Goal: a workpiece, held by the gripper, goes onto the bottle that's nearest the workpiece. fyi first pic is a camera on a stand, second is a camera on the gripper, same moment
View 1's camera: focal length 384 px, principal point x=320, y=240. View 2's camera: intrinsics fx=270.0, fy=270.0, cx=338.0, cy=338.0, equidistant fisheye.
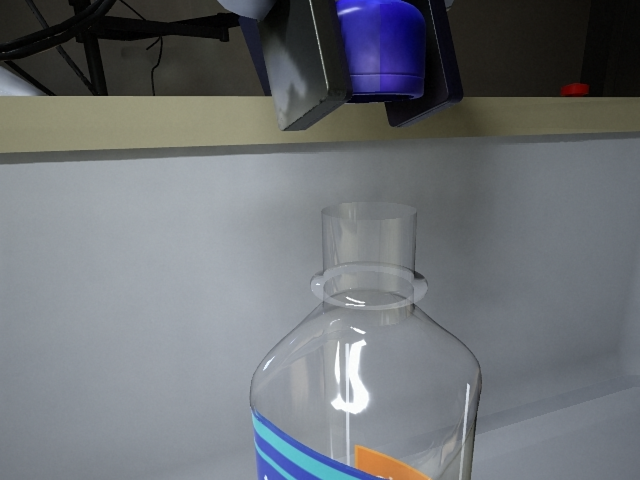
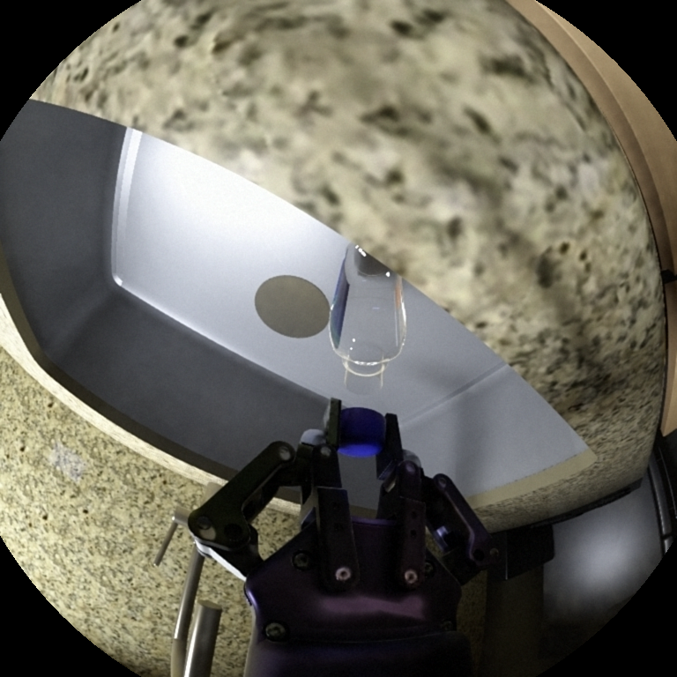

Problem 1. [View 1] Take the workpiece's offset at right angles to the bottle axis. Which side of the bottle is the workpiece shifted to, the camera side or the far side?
The far side, 1.3 mm.
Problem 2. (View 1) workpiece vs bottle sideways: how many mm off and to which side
2.1 mm, left
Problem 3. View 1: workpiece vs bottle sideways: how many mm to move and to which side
2.1 mm, right
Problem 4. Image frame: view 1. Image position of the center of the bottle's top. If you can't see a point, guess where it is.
x=368, y=274
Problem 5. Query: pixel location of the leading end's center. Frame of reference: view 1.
x=360, y=99
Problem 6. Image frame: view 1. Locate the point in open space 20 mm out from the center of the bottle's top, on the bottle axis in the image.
x=368, y=204
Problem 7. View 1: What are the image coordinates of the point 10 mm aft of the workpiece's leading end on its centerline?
x=360, y=56
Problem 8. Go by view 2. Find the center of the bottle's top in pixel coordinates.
x=365, y=363
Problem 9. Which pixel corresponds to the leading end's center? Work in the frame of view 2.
x=360, y=419
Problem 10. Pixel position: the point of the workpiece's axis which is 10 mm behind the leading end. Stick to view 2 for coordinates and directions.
x=358, y=434
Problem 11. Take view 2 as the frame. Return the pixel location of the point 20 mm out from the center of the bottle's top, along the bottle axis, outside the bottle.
x=363, y=386
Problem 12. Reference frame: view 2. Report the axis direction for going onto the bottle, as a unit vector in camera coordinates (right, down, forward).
[0.13, -0.69, 0.71]
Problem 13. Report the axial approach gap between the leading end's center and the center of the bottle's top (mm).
46.8
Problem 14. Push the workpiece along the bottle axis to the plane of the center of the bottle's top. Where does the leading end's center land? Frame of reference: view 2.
x=365, y=361
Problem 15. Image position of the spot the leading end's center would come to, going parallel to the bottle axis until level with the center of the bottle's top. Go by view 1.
x=360, y=273
